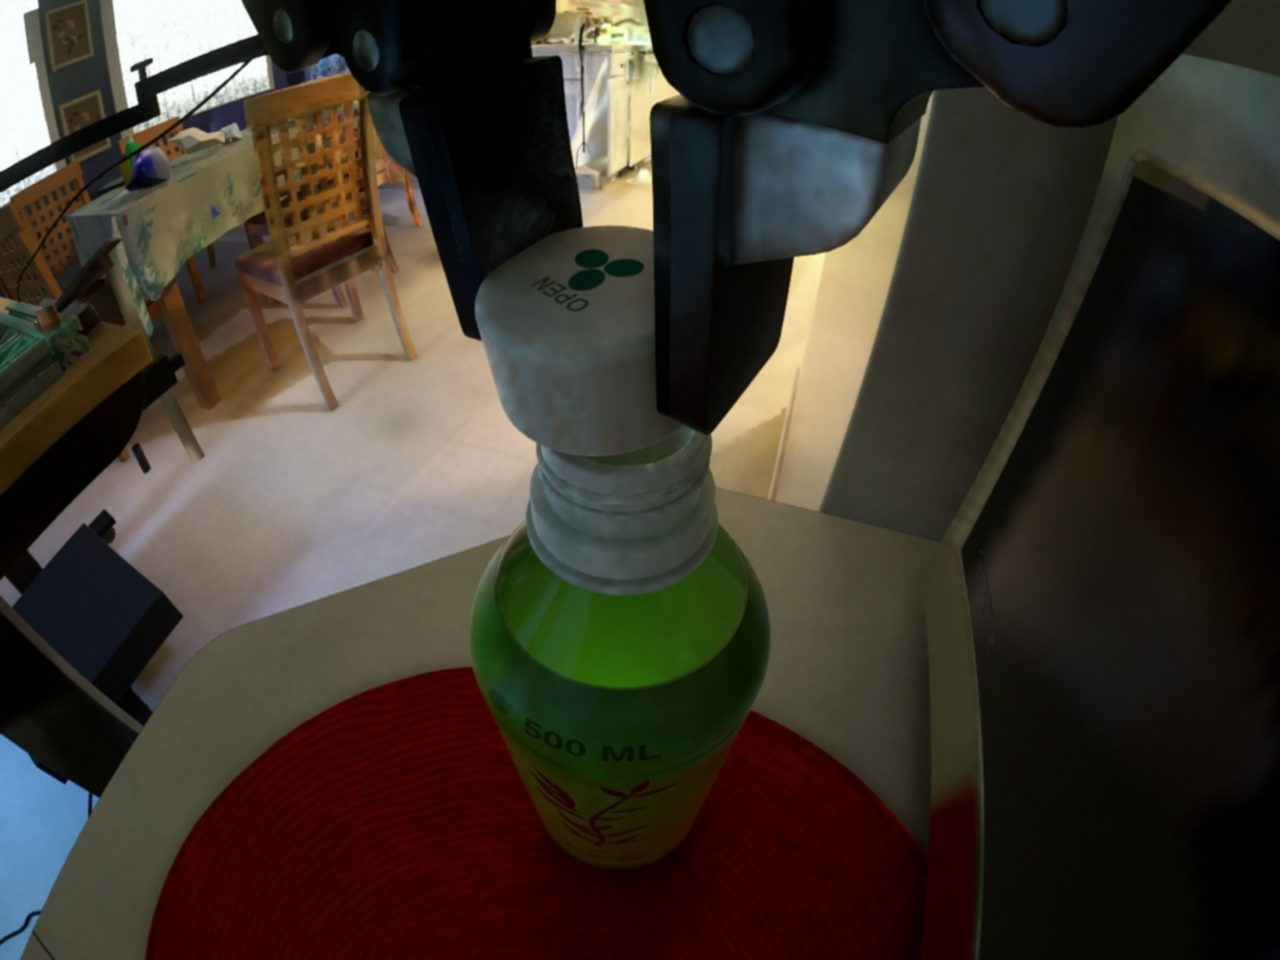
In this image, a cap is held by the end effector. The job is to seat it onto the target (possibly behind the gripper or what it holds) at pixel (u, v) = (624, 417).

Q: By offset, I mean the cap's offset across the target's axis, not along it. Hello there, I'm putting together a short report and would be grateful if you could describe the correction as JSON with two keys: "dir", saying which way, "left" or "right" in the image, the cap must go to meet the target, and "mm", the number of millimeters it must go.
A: {"dir": "right", "mm": 3}
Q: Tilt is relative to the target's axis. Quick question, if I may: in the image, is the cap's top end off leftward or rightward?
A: It is off 5° leftward.
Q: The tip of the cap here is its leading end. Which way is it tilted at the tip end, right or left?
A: right
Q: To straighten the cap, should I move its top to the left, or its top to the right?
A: Top to the right
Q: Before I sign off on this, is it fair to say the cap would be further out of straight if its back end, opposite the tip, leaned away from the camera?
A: No
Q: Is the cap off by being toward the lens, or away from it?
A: Away from the lens, 2 mm.
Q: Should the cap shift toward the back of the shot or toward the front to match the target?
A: Toward the front
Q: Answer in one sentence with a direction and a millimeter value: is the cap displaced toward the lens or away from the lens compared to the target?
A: It is displaced 2 mm away from the lens.
